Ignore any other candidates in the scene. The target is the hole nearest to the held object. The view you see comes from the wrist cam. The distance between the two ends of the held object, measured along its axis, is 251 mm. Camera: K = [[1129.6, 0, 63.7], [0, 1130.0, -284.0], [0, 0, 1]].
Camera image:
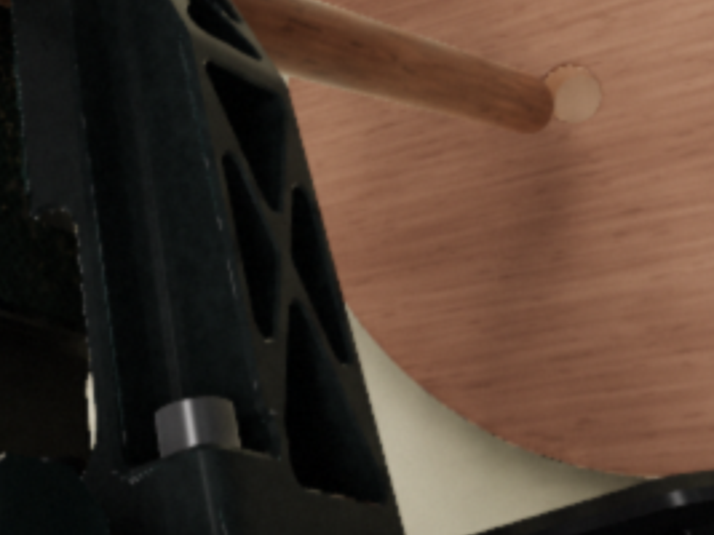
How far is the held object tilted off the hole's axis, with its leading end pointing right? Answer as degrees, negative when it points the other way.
+5

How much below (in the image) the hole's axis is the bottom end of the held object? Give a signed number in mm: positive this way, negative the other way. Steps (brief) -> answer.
Leading end at (524, 103), hole at (570, 92)
Gap along the axis ≈ 35.7 mm
Pushed straight in, it lands at (579, 142)
Its miss has a component of 51.2 px down in the image
Scale that way ≈ 4.67 px/mm
Offset = 51.2 / 4.67 = 11.0 mm
So: +11.0

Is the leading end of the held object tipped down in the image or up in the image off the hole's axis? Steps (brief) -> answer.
Leading end at (524, 103)
50 mm back along its center line: (411, 70)
If it were straight, that would be at (425, 31)
The difference has a component of 33.3 px down in the image
At about 5.78 px/mm, that's 33.3 / 5.78 = 5.8 mm
Its tail end leans asin(5.8 / 50) = 7° that way, so its leading end points up in the image
So: up
